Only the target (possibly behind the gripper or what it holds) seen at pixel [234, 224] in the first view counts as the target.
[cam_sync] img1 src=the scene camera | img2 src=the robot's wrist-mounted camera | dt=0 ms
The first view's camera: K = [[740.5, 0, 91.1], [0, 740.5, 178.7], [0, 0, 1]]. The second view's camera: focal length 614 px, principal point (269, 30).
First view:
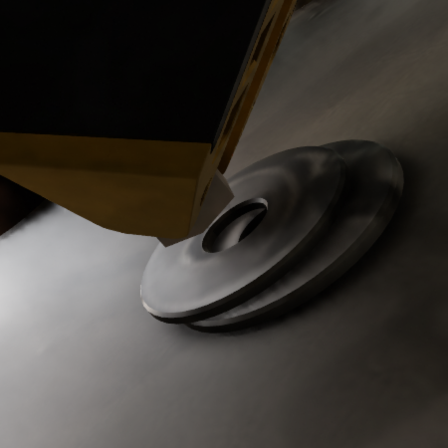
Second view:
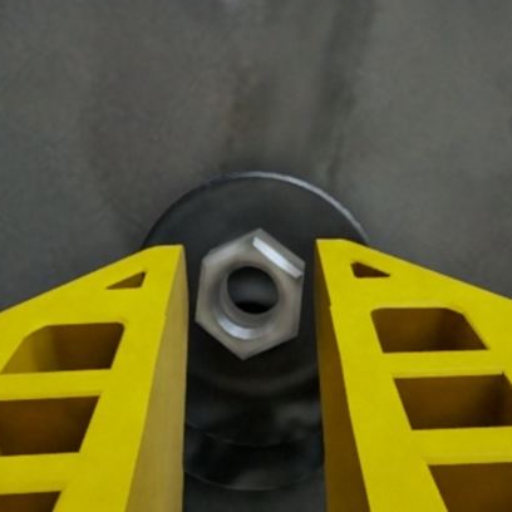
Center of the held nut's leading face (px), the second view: (254, 284)
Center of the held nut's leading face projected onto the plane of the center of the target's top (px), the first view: (213, 233)
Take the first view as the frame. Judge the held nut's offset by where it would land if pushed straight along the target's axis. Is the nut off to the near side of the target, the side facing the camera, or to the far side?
far
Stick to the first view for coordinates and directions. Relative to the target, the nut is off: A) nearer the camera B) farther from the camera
B
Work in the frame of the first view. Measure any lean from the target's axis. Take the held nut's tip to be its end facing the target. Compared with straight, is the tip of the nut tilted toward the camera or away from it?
The tip is tilted 2° away from the camera.
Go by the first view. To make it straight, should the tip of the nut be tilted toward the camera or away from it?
The tip should be tilted 2° toward the camera.
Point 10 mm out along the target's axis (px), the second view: (249, 327)
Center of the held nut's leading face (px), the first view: (196, 212)
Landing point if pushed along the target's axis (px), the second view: (257, 276)
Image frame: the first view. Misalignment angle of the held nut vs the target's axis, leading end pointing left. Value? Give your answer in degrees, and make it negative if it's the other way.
-1
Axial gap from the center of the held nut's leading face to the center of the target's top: 5.2 mm
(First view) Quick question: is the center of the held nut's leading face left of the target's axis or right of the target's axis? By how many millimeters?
3.9 mm left
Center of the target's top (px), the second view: (255, 306)
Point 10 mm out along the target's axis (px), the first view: (201, 183)
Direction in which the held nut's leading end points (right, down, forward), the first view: [0.64, 0.72, 0.26]
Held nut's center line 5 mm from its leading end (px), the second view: (250, 294)
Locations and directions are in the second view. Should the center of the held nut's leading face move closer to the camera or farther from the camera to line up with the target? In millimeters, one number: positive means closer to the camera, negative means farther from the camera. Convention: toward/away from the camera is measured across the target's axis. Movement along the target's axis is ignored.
-4.7
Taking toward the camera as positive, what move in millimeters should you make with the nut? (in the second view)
-4.7 mm
